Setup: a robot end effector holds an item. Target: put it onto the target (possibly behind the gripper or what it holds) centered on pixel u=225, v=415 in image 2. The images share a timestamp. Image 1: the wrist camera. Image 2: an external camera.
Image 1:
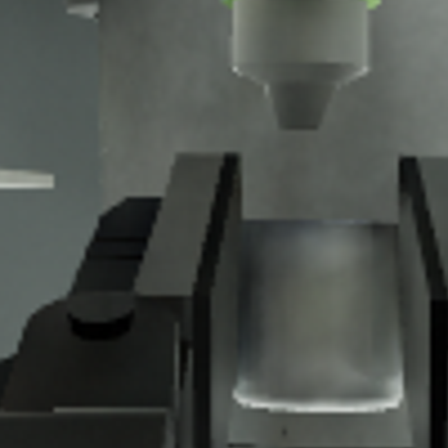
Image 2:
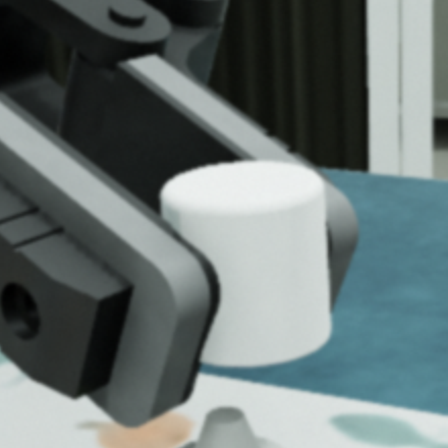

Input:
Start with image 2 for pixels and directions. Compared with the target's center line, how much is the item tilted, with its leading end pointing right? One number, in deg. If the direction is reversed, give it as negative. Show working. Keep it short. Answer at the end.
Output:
Leading end at (252, 336)
10 mm back along its center line: (246, 253)
If it were straight, that would be at (248, 253)
The difference has a component of 1.6 px left
At about 9.04 px/mm, that's 1.6 / 9.04 = 0.2 mm
Its back end leans asin(0.2 / 10) = 1° that way, so its leading end points right
Answer: 1

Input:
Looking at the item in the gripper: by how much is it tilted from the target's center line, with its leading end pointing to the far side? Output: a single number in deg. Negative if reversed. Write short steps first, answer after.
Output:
If it were straight, the item would be seen about 67° from end-on
It's seen about 68° from end-on
Its back end leans 68 - 67 = 1° to the far side, so its leading end points to the near side
Answer: -1
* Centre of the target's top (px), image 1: (299, 128)
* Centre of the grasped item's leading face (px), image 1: (318, 223)
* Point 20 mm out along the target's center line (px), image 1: (298, 322)
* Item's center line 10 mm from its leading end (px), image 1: (318, 319)
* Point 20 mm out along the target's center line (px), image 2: (215, 252)
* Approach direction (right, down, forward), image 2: [0.05, 0.93, 0.37]
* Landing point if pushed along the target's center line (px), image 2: (256, 415)
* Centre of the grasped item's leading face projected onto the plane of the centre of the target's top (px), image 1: (318, 130)

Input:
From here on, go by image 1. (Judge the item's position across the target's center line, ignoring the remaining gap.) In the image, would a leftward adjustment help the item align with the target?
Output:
Yes

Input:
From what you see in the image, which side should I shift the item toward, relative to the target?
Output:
The left
